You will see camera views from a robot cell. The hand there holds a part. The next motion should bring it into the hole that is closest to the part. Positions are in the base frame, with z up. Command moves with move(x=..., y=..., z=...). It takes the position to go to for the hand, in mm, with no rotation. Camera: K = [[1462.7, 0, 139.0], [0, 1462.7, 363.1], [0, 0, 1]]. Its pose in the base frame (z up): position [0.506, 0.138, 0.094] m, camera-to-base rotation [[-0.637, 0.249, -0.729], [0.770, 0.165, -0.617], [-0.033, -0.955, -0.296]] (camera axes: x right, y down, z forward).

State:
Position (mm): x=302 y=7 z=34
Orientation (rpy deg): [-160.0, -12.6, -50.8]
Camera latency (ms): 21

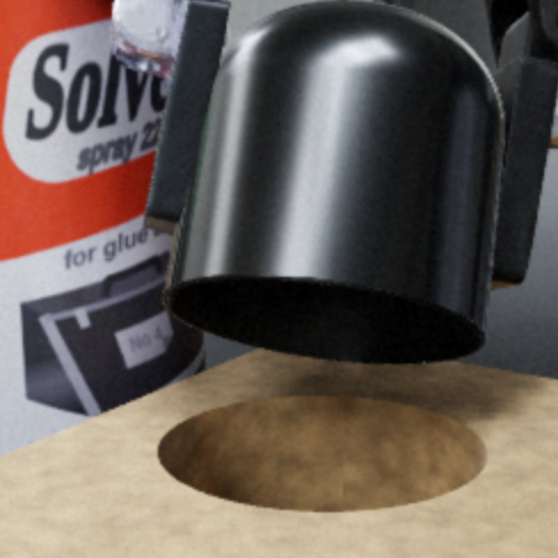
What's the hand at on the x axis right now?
302

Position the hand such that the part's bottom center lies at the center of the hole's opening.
move(x=302, y=7, z=12)
